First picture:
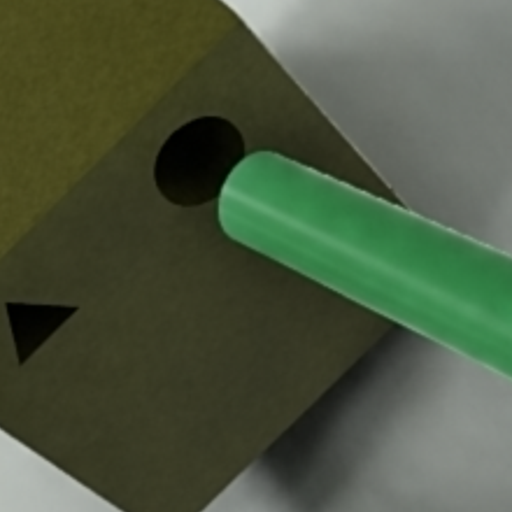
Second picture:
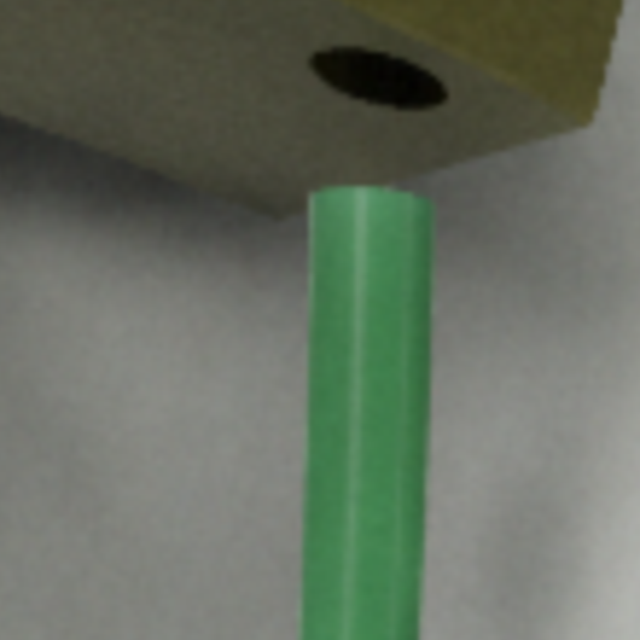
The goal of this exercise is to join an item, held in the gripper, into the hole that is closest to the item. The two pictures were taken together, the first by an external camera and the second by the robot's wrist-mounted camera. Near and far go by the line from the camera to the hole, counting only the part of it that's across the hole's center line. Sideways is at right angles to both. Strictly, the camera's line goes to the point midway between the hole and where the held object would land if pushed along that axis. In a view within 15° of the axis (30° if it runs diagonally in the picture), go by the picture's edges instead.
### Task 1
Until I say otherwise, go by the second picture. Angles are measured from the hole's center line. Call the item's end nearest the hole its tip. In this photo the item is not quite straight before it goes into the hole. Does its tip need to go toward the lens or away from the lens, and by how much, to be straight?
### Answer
Away from the lens, 7°

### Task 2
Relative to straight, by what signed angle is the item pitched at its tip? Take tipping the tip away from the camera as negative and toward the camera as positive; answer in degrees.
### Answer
+7°

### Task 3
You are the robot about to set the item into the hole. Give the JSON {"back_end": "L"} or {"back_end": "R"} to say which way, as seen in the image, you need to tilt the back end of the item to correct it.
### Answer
{"back_end": "L"}

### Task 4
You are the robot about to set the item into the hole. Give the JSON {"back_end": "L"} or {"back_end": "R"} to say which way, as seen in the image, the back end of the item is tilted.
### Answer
{"back_end": "R"}

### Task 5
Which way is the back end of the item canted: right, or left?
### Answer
It's canted right.

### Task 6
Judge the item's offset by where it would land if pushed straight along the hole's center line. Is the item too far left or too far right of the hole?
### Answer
right
